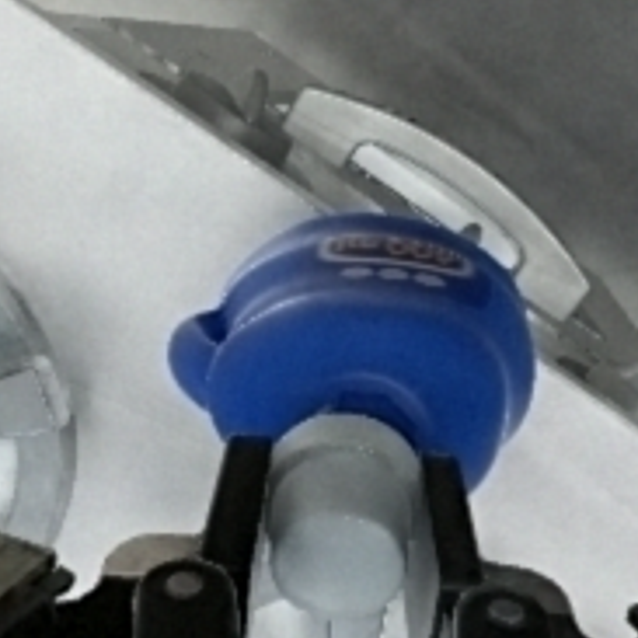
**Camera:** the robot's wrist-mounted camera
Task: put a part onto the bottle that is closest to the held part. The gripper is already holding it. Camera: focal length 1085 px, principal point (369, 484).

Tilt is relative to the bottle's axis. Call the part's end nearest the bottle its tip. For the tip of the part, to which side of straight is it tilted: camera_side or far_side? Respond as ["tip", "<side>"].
["tip", "camera_side"]
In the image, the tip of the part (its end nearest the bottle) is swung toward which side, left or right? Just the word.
left
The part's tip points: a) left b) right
a
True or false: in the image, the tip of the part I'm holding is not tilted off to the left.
False
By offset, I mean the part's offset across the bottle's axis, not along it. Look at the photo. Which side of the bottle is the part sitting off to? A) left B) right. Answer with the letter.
A
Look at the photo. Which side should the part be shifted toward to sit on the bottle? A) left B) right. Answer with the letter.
B
